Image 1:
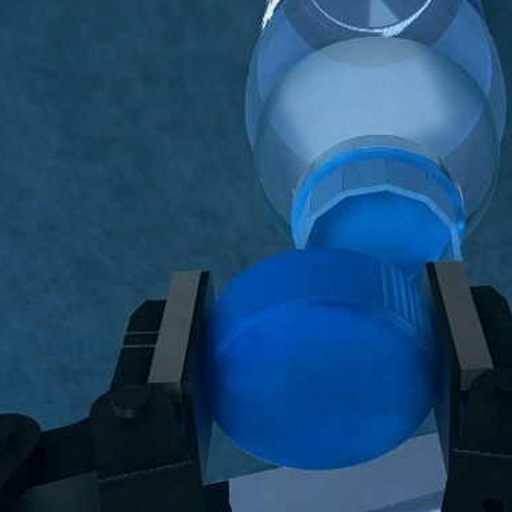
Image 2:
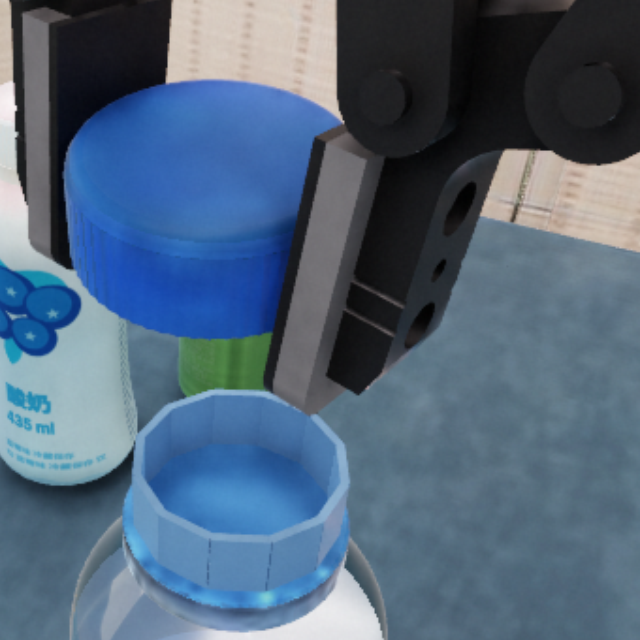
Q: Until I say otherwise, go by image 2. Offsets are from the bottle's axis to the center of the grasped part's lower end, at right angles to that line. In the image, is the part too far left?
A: Yes
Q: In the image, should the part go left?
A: No
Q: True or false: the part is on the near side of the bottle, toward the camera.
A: False
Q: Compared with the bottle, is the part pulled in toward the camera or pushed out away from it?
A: Pushed out
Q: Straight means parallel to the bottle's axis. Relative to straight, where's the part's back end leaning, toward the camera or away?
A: It's leaning toward the camera.
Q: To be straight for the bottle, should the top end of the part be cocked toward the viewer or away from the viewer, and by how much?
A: Away from the viewer, 6°
